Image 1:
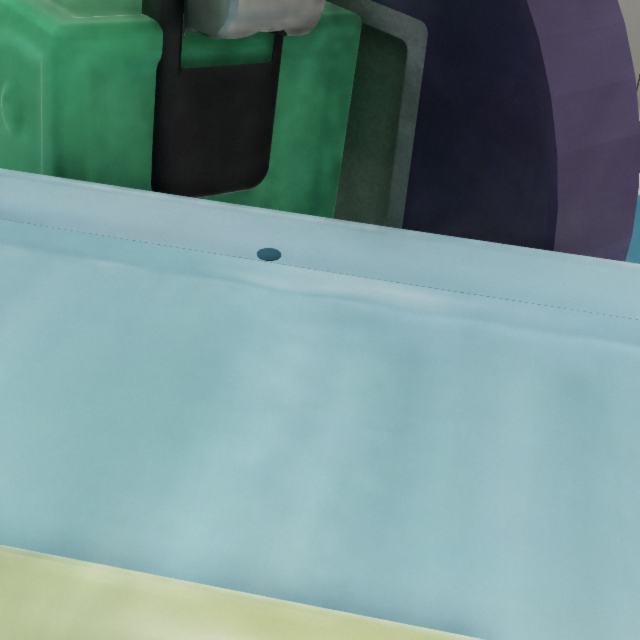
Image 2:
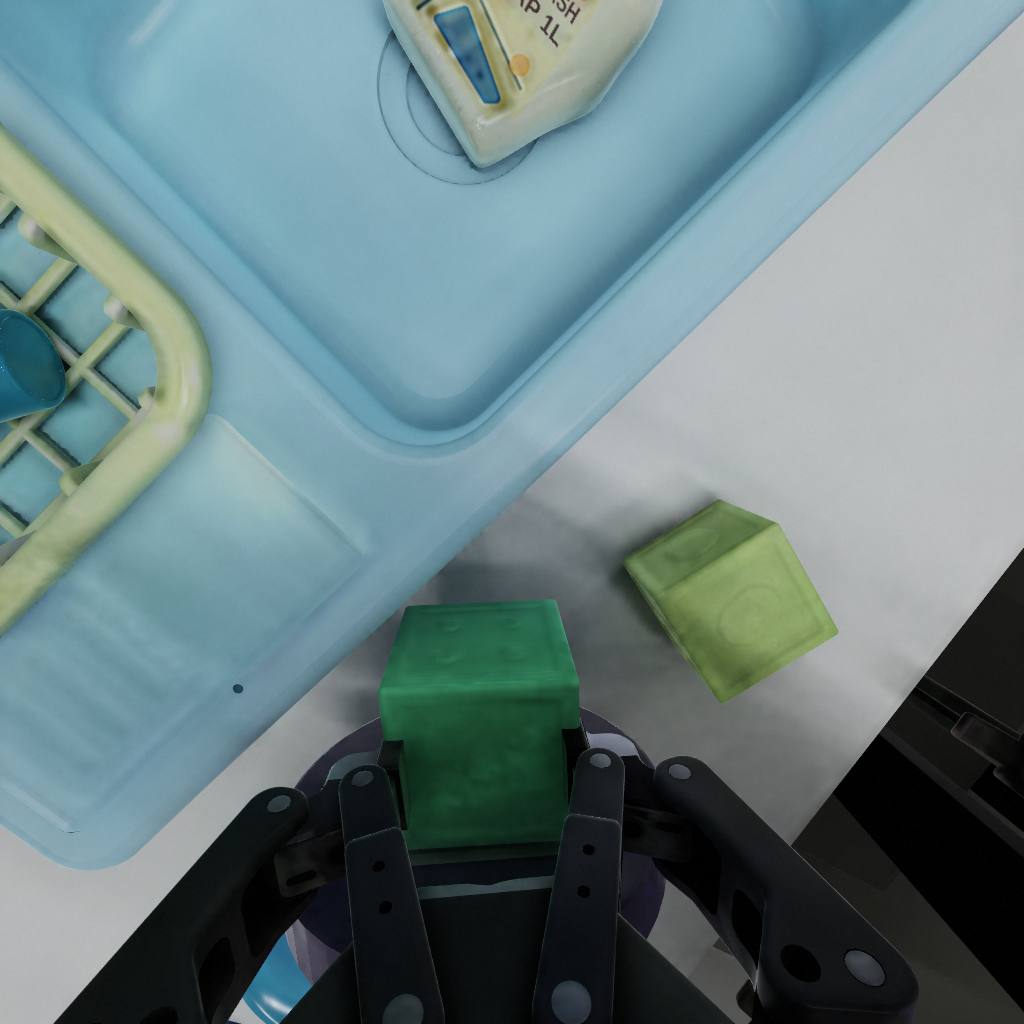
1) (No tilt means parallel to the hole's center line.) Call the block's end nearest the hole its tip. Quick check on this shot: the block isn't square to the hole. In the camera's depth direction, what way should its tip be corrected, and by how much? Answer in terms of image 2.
Toward the camera, 4°
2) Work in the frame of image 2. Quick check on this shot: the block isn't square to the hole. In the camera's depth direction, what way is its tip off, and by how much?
Away from the camera, 4°
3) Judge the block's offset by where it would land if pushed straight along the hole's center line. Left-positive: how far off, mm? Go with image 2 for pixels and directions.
-5 mm
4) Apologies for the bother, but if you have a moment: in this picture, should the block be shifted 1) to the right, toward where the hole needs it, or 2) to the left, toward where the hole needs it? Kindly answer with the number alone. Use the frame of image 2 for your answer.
2
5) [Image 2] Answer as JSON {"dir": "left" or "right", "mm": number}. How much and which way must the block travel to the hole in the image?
{"dir": "left", "mm": 5}
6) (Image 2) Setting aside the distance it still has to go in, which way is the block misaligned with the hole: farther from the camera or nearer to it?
Nearer
